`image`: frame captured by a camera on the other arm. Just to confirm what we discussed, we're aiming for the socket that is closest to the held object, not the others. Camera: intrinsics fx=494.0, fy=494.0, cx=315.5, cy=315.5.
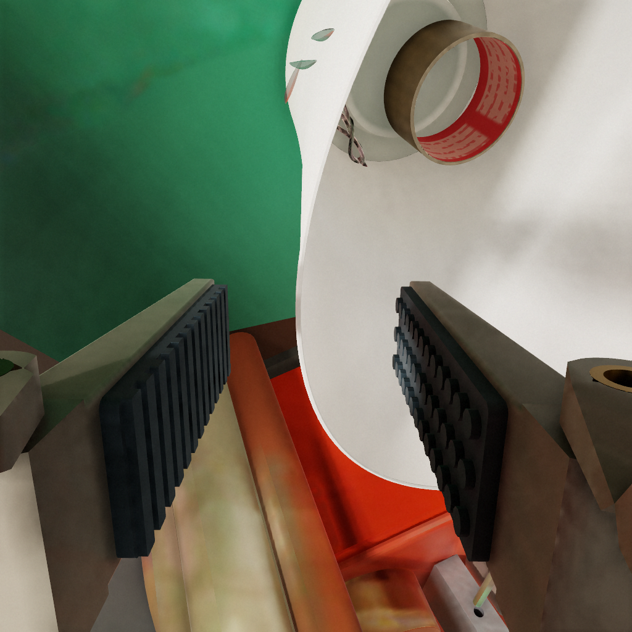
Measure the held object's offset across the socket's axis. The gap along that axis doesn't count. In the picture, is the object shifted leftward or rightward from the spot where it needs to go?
It's shifted leftward.

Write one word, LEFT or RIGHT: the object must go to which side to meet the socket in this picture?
RIGHT

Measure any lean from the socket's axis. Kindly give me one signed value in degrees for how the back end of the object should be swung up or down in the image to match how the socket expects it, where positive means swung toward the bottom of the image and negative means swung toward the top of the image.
-2°

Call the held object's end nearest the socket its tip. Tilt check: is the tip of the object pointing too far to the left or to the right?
right

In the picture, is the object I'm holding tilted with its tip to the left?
No

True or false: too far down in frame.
False
